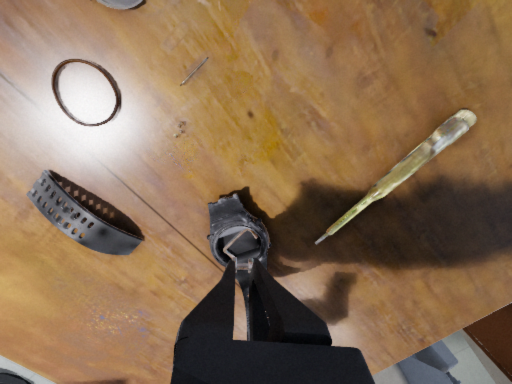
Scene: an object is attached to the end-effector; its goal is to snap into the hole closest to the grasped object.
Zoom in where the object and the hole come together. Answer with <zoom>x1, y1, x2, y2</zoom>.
<zoom>180, 200, 280, 300</zoom>
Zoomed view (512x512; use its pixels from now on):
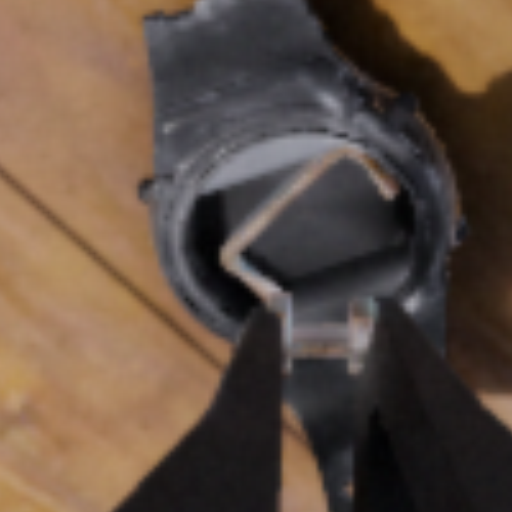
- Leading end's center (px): (320, 324)
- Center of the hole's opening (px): (304, 241)
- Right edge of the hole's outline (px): (421, 239)
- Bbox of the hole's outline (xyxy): [186, 139, 420, 335]
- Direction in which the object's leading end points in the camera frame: [-0.03, -0.58, 0.81]
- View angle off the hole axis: 35°
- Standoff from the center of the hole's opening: 26.0 mm
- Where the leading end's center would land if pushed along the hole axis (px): (319, 214)

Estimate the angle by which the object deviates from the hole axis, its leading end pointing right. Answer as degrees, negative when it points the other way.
1

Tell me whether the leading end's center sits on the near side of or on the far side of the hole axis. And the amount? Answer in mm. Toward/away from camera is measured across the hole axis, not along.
Near side, 4.9 mm

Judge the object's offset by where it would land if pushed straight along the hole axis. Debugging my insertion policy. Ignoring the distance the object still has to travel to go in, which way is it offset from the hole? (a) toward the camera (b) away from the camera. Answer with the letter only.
a

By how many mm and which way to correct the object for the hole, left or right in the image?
2.4 mm left

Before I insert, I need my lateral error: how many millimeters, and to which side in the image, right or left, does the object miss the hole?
2.4 mm, right
